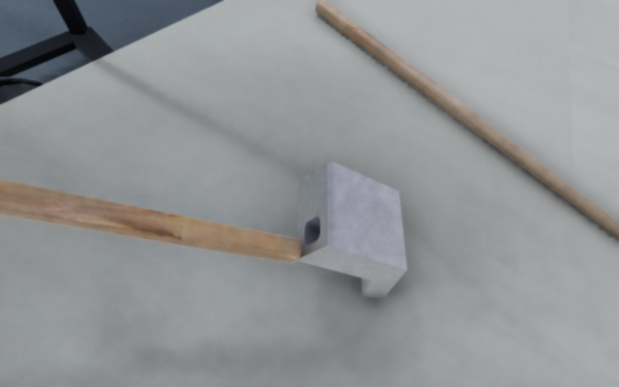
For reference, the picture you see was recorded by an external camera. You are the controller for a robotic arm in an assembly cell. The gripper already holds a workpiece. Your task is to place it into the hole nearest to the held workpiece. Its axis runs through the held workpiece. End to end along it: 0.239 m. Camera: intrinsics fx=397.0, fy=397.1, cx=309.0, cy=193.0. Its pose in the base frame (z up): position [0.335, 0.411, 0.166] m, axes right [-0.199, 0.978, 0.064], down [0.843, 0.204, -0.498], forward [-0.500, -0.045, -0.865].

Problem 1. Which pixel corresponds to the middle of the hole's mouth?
(312, 230)
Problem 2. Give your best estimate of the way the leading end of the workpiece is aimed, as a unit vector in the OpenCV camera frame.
[0.89, 0.22, 0.39]
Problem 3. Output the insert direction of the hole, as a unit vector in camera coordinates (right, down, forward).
[0.80, 0.31, 0.51]
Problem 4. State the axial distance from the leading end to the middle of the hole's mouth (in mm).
1.1 mm
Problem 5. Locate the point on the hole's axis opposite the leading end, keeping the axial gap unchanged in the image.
(309, 230)
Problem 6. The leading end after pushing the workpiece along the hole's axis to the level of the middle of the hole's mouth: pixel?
(300, 252)
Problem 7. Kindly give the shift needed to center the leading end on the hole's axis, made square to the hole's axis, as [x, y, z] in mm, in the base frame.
[-6.2, 2.2, 5.1]
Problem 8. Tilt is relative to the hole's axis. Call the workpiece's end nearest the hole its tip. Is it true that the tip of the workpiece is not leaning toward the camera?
No
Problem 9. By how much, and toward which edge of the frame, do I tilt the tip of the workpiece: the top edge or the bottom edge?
5° toward the bottom edge
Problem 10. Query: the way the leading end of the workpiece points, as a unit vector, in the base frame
[-0.19, 0.90, -0.39]
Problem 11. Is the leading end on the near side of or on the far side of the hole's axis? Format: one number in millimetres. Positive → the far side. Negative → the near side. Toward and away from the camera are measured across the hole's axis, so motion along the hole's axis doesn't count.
2.8
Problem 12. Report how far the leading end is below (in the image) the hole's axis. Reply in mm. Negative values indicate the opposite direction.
7.8
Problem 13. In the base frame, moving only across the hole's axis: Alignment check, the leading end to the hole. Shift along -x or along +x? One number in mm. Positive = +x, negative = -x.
-6.2
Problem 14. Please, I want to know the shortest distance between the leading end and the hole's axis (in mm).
8.3 mm
